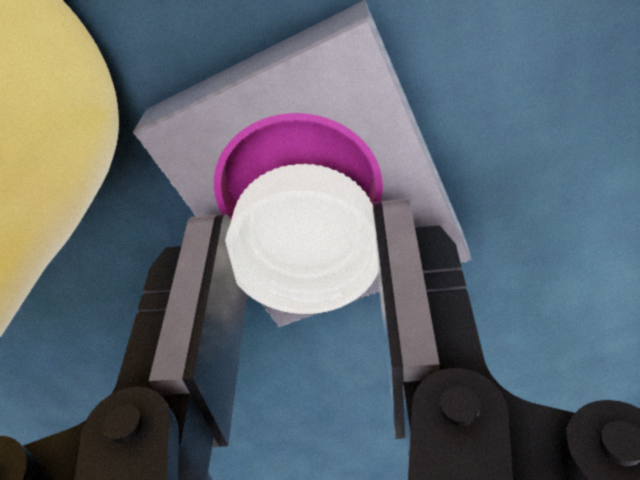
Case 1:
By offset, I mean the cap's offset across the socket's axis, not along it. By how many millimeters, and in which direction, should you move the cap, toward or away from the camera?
6.6 mm toward the camera

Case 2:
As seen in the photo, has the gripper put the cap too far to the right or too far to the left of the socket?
It has put it too far to the right.

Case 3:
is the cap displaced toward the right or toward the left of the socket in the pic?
toward the right

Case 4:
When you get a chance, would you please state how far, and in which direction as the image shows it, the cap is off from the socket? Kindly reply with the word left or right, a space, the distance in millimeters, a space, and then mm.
right 1.7 mm
